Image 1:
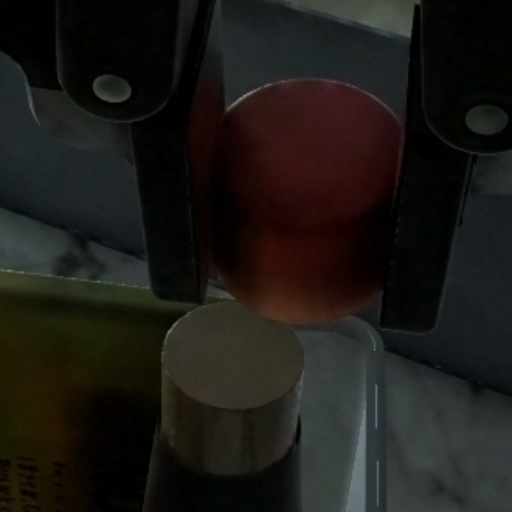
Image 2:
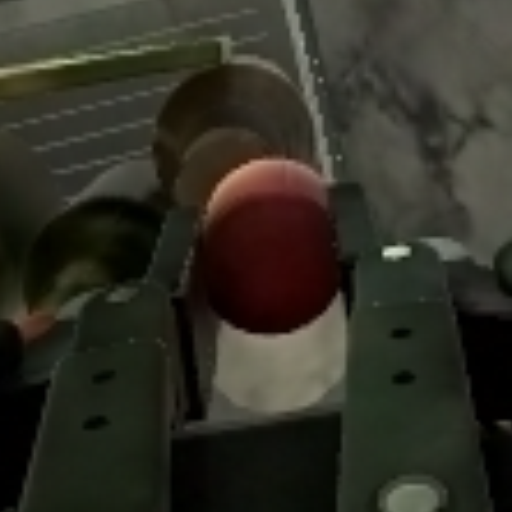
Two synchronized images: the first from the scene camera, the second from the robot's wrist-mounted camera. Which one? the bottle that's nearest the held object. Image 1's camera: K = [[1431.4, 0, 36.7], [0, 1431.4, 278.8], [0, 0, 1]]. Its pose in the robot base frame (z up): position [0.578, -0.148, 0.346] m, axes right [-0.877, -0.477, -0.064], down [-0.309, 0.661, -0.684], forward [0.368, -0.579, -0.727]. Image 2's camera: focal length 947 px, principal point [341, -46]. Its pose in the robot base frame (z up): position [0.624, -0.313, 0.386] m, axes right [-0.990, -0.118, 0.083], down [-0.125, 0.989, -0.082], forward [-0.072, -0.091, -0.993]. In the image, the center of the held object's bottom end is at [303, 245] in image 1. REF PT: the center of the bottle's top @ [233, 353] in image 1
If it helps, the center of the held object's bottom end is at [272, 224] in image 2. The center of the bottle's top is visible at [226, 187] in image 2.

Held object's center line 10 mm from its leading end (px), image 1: [307, 199]
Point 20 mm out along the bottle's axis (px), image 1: [238, 260]
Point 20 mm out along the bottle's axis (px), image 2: [223, 204]
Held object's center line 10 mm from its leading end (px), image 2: [273, 244]
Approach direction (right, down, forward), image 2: [-0.08, 0.08, 0.99]
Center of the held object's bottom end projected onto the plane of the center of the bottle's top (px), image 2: [270, 197]
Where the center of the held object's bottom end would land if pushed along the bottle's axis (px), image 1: [290, 379]

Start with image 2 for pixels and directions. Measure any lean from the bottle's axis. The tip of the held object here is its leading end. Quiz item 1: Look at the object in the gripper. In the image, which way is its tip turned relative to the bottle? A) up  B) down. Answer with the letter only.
A

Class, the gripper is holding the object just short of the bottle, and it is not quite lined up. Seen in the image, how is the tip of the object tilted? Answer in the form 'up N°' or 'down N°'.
up 8.8°

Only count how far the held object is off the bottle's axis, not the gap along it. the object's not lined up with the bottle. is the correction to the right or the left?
to the left

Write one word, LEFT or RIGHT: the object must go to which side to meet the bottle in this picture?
LEFT

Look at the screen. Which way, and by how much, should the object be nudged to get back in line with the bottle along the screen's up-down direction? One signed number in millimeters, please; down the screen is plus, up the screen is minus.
-2.2 mm

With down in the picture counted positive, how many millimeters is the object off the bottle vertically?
2.2 mm
